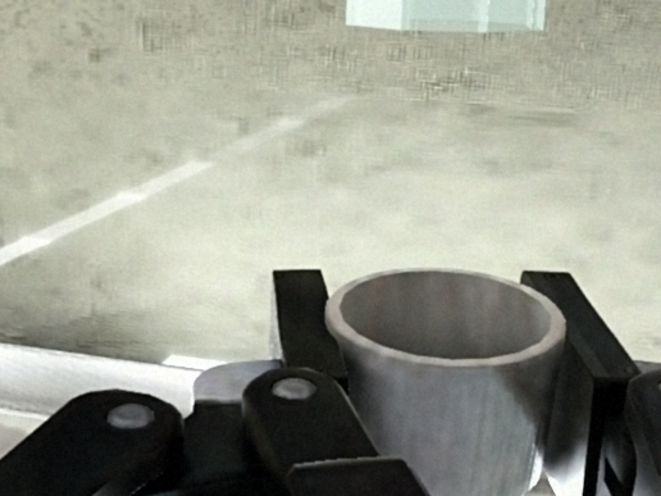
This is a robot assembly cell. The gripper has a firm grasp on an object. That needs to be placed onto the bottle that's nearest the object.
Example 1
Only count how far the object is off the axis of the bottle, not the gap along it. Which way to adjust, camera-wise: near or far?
Far.
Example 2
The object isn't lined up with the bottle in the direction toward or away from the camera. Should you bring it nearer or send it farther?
Farther
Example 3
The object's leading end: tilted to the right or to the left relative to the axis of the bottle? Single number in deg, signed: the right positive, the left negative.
1.5
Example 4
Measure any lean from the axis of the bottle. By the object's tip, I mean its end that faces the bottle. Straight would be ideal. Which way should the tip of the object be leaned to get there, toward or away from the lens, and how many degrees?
Away from the lens, 6.8°
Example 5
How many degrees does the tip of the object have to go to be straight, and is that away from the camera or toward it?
6.8°, away from the camera
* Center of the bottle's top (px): (442, 24)
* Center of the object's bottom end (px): (444, 310)
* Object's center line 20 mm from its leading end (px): (432, 437)
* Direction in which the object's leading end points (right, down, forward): [0.02, -0.92, -0.39]
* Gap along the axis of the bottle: 37 mm
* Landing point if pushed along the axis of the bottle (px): (462, 29)
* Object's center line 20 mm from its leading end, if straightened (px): (435, 446)
